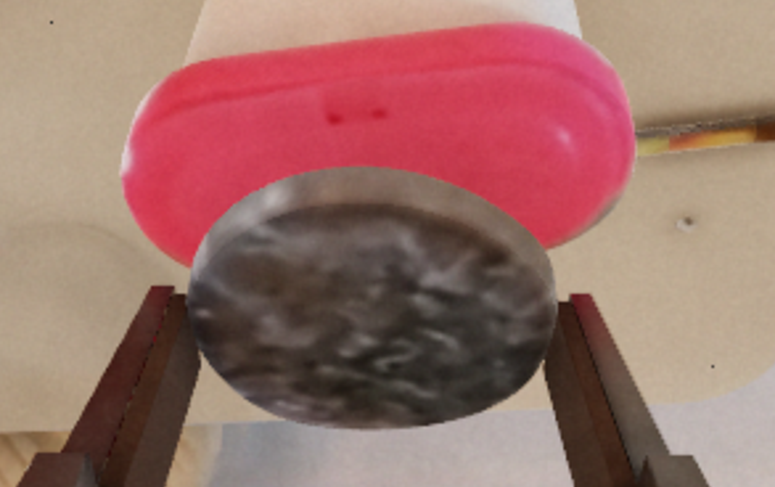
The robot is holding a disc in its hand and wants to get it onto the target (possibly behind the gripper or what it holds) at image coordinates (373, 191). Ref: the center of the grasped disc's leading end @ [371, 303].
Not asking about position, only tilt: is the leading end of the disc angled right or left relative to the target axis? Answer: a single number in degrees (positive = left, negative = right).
1

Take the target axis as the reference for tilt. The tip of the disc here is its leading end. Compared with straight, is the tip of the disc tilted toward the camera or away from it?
The tip is tilted 5° toward the camera.

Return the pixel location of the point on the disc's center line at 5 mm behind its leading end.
[370, 326]

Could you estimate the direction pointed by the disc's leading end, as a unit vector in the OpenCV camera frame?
[-0.02, -0.83, 0.56]

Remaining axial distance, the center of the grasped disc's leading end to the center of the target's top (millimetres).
29.9 mm

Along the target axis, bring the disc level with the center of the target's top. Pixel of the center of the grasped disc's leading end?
[375, 190]

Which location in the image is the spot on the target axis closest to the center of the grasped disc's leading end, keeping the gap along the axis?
[368, 304]
